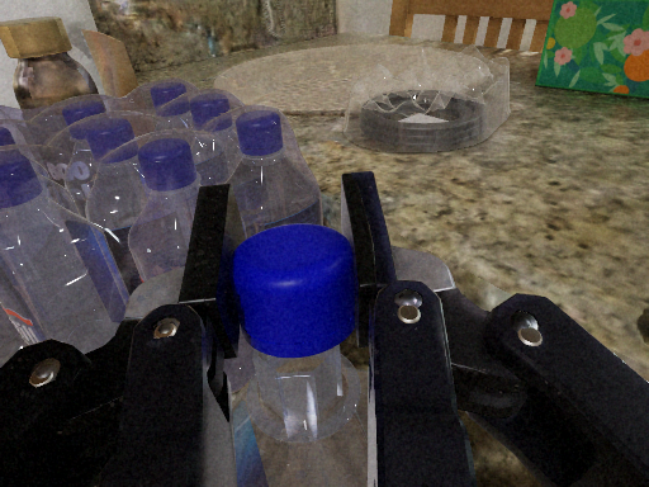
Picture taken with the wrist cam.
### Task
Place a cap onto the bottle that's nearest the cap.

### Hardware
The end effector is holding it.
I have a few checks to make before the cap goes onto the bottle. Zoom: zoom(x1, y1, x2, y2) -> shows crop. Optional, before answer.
zoom(230, 230, 440, 440)
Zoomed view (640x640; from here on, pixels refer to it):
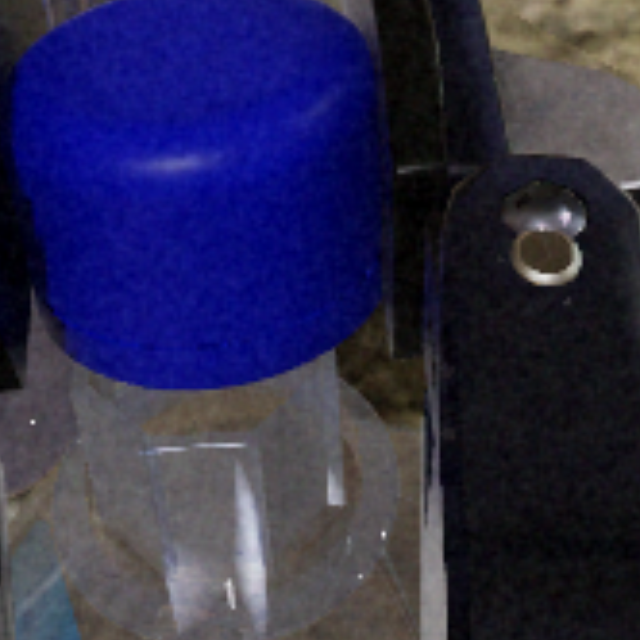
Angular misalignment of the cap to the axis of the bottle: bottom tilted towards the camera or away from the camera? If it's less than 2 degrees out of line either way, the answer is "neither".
towards
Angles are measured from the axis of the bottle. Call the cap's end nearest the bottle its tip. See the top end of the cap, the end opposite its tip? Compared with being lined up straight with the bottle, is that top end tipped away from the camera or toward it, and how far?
Away from the camera, 7 degrees.
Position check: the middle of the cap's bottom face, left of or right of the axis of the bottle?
right
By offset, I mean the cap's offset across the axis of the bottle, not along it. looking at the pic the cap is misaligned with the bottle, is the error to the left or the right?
to the right
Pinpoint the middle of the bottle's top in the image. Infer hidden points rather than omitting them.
[204, 340]
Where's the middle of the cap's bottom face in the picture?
[215, 268]
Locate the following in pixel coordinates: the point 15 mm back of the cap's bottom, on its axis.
[192, 112]
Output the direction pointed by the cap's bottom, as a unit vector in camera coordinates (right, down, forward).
[0.09, 0.88, 0.46]
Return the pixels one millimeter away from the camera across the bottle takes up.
8.7
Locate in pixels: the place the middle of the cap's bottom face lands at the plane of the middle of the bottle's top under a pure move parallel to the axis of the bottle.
[224, 337]
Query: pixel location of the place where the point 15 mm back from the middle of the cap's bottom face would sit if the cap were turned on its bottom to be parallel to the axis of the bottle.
[198, 124]
